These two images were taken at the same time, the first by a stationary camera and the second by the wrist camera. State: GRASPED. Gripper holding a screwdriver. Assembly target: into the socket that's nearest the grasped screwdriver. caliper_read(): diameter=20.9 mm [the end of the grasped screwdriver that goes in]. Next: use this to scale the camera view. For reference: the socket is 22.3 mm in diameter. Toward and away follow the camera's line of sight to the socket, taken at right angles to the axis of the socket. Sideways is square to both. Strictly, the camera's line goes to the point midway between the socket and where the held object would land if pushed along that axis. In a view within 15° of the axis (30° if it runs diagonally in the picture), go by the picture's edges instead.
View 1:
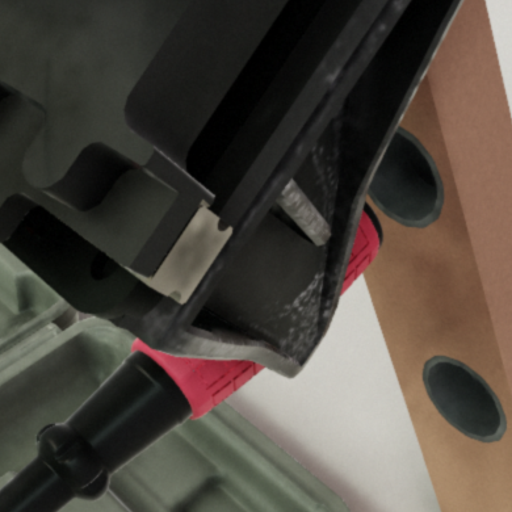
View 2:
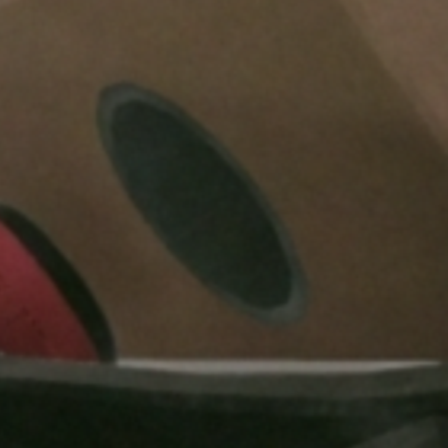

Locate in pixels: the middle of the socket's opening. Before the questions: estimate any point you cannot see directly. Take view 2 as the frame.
(198, 205)
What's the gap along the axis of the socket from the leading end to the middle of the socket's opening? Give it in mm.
12.3 mm
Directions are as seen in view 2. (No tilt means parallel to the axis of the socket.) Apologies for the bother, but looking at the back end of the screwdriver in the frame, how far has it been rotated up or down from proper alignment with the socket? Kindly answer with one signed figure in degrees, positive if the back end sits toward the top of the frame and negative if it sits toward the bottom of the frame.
+2°
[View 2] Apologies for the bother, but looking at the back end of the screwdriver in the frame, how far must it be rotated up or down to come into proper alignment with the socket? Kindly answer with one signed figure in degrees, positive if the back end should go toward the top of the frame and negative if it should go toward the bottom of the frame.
-2°
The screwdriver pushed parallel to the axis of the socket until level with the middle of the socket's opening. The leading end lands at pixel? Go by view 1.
(394, 188)
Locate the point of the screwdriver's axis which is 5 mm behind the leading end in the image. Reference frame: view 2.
(23, 305)
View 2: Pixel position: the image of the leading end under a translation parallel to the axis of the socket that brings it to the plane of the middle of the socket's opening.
(171, 189)
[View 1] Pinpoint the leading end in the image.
(356, 214)
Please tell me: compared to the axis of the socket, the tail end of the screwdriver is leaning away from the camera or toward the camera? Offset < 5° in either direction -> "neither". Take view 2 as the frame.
away
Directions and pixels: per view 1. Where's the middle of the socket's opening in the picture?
(397, 175)
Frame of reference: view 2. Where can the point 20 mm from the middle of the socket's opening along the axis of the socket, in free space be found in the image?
(28, 342)
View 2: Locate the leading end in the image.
(68, 272)
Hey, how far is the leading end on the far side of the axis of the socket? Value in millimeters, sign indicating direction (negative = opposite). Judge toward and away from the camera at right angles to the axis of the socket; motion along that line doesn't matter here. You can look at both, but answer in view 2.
2.7
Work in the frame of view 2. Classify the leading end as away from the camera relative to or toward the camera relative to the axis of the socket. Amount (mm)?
away, 2.7 mm
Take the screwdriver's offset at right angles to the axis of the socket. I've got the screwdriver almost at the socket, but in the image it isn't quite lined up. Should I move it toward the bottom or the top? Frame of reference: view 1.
top
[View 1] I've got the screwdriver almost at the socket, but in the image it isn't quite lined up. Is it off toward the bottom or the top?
bottom
